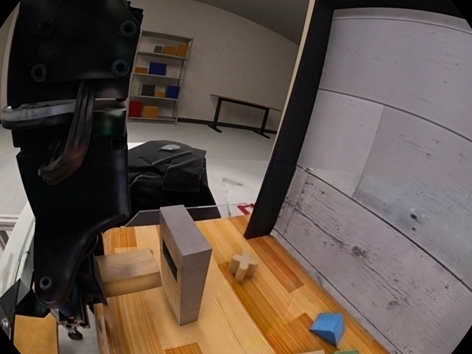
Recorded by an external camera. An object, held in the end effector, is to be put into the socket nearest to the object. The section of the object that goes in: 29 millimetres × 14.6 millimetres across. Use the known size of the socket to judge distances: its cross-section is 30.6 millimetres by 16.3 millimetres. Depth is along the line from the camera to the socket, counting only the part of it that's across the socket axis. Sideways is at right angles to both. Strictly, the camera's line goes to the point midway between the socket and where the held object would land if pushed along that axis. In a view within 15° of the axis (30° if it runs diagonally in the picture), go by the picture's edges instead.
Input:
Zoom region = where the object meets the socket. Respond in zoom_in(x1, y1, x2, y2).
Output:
zoom_in(90, 190, 220, 320)
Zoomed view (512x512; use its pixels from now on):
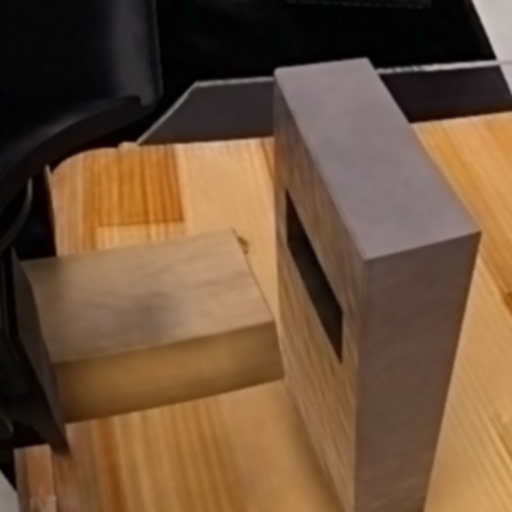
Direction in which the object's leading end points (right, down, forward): [0.81, -0.05, 0.59]
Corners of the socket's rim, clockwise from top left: (285, 185), (343, 311), (341, 366), (286, 244)
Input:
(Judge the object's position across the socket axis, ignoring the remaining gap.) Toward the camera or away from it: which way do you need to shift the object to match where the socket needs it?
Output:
Toward
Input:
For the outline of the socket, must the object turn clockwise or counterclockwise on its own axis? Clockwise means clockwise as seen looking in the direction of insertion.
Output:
Clockwise
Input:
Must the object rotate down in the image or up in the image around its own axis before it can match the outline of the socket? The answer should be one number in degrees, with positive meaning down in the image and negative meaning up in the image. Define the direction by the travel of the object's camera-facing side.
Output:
14
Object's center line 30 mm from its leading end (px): (97, 327)
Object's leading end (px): (258, 299)
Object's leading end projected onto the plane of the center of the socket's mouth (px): (310, 288)
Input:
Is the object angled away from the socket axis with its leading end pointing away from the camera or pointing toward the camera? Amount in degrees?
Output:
0°
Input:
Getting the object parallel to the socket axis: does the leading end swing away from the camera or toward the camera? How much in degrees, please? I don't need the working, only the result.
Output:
0°
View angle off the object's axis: 82°
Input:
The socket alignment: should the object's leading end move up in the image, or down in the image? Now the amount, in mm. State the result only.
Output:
Up, 2 mm
